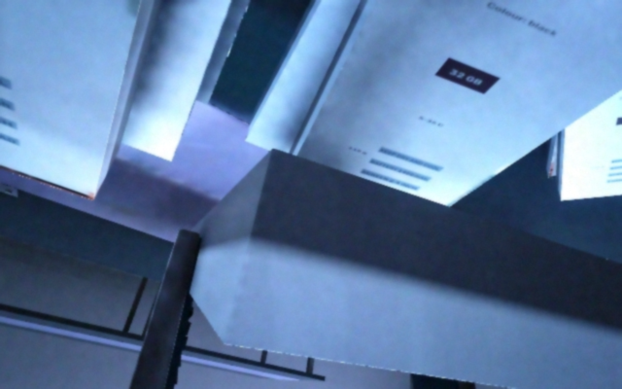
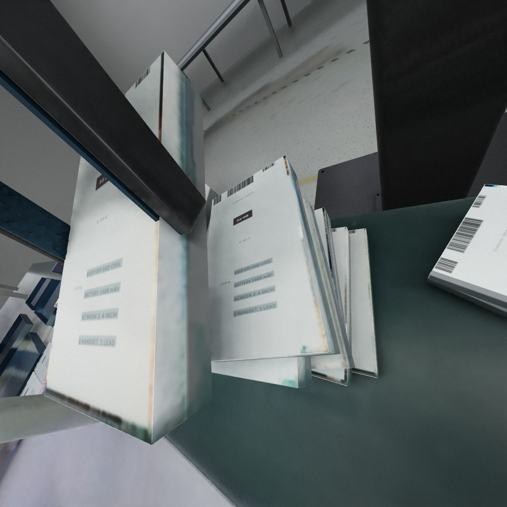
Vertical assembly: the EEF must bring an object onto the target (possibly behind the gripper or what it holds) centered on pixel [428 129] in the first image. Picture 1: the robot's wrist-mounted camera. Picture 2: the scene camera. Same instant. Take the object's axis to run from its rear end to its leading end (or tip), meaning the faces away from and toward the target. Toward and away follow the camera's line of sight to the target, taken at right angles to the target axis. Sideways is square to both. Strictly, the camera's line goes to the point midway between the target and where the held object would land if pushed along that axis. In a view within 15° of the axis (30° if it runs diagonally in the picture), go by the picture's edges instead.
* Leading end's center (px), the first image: [332, 244]
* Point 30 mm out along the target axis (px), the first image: [429, 192]
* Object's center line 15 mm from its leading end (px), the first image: [323, 287]
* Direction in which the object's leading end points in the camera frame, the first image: [0.21, -0.95, 0.24]
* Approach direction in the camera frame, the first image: [0.14, -0.85, 0.50]
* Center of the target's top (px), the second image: [245, 243]
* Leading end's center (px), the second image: [151, 238]
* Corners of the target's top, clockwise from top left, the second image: [211, 199], [285, 154], [330, 353], [192, 362]
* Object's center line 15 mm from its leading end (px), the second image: [123, 231]
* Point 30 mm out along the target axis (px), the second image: [219, 222]
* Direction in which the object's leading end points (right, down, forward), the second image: [0.50, 0.16, 0.85]
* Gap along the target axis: 54.1 mm
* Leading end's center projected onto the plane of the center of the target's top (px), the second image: [215, 270]
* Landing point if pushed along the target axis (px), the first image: [346, 127]
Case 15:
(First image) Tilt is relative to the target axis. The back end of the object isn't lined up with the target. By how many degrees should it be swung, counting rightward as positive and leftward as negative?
+6°
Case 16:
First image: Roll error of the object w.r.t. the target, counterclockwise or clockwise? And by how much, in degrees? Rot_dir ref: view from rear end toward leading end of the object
7° clockwise
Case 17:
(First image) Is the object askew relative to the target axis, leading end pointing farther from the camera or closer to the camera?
Closer
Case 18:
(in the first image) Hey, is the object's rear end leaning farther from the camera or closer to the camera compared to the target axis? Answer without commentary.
Farther
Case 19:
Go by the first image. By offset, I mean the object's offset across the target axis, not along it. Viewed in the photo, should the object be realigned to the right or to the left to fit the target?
Right
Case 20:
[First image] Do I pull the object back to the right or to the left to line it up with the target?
right
